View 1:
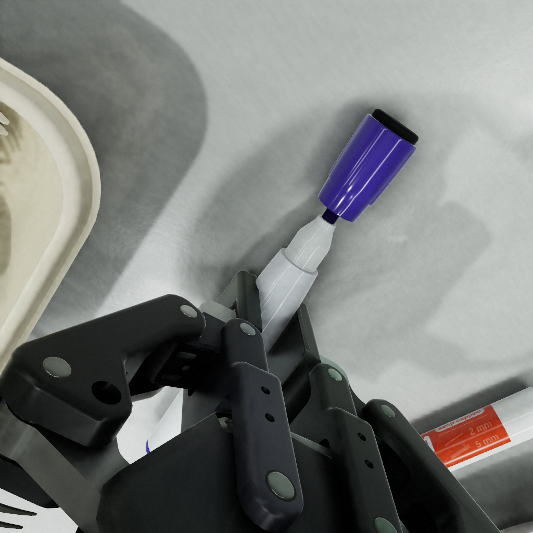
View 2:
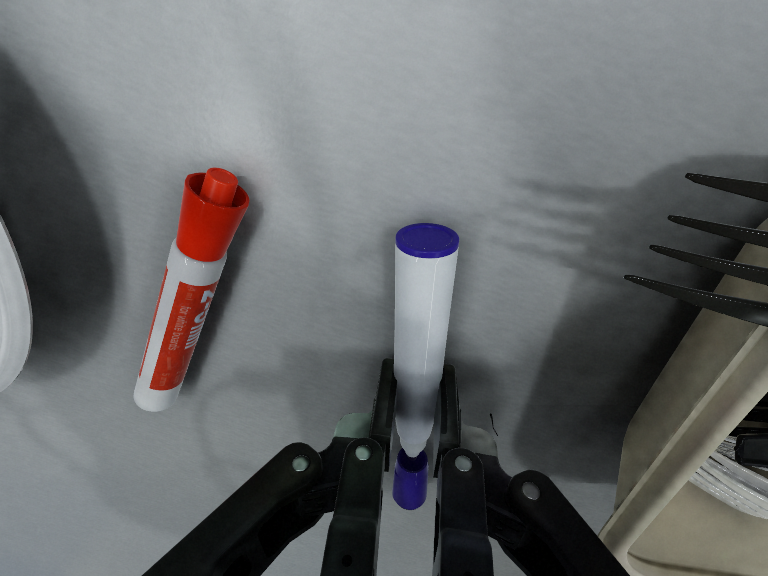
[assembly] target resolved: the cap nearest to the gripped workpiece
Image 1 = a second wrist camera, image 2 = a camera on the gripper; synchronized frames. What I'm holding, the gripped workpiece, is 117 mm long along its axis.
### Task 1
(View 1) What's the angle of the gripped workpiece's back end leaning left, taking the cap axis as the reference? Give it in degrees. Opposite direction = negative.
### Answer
-1

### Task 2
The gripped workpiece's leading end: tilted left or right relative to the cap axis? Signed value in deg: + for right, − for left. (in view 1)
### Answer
-1

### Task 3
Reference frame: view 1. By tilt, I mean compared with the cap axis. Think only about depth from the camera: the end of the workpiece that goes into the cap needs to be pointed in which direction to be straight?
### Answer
Toward the camera

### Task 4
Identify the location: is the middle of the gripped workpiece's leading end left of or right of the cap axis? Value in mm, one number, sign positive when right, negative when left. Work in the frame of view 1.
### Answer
-0.2

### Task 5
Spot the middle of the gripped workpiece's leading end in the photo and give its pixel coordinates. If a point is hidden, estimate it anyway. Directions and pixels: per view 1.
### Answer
(335, 208)

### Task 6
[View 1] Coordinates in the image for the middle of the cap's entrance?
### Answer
(336, 208)

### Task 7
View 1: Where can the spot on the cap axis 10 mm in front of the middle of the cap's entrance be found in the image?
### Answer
(318, 233)

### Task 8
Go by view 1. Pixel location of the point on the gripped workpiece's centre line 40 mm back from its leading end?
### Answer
(270, 303)

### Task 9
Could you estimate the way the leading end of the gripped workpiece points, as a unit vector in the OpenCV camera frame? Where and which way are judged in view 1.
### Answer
[0.53, -0.79, -0.32]

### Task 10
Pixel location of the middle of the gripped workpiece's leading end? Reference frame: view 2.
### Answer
(412, 458)

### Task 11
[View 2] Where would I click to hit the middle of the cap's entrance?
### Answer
(412, 458)

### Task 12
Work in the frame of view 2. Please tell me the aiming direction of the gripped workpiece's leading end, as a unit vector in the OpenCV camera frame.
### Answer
[0.00, 0.82, 0.58]

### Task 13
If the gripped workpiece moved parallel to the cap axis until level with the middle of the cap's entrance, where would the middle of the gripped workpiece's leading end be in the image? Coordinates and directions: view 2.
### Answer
(412, 458)

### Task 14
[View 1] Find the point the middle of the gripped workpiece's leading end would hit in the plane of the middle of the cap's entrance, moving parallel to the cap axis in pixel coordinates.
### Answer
(335, 208)
